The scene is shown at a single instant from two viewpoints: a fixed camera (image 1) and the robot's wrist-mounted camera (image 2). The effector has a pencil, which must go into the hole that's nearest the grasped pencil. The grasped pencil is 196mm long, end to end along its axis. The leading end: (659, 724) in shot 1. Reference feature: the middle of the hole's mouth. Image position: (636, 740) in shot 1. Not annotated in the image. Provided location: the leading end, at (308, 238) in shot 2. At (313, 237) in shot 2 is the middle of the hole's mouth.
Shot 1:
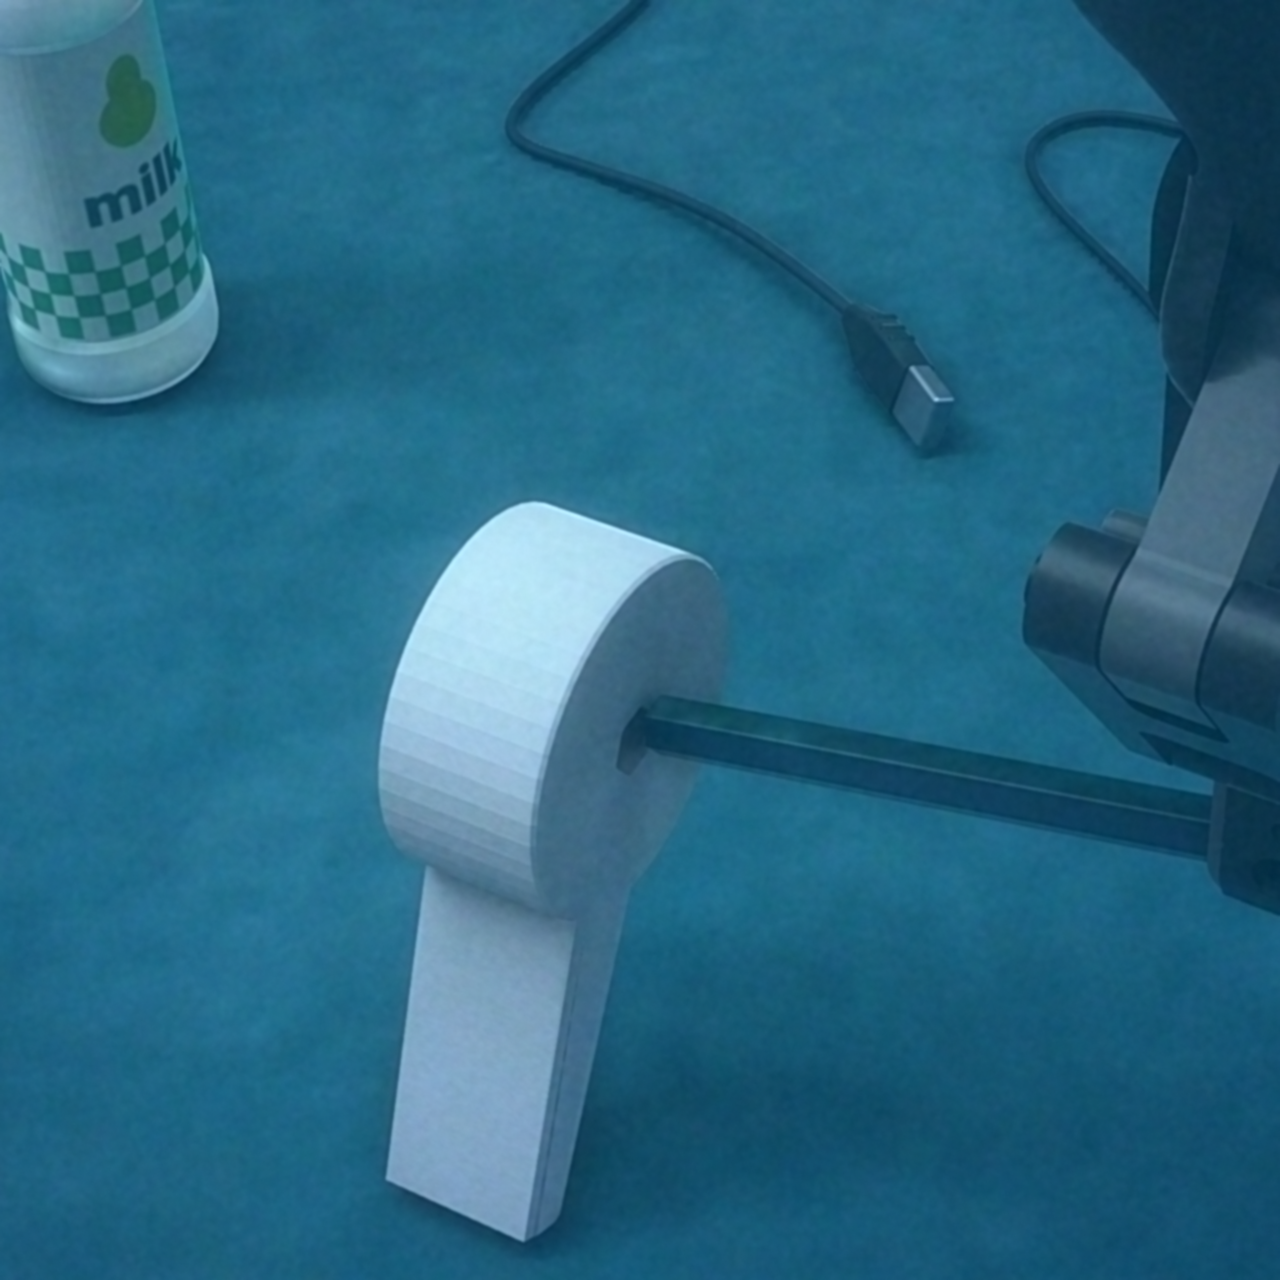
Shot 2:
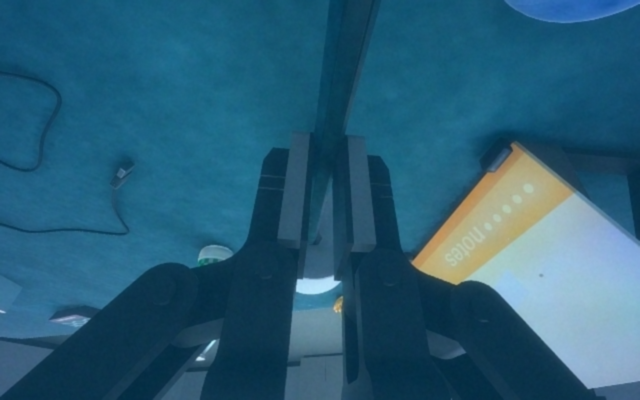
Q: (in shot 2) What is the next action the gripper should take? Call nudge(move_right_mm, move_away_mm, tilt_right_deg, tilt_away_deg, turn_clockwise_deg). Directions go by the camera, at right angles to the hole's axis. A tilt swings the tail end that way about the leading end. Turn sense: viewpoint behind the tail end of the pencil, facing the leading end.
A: nudge(2.5, 1.8, -1, 13, 0)
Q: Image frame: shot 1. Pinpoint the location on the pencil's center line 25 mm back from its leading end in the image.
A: (817, 754)
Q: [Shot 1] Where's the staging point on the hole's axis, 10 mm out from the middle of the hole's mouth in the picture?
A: (700, 764)
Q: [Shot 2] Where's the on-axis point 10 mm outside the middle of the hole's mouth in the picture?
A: (314, 229)
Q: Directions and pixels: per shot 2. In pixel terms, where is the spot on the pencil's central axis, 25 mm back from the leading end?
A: (311, 225)
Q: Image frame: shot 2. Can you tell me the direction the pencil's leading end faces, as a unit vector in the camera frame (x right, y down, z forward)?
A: [-0.08, 0.37, 0.92]
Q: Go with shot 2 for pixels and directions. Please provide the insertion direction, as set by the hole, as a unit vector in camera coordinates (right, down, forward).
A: [-0.09, 0.57, 0.81]
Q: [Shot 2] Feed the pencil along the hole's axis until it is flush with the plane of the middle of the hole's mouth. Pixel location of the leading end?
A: (308, 239)
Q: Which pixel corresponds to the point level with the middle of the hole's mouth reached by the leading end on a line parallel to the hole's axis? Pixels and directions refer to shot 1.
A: (645, 719)
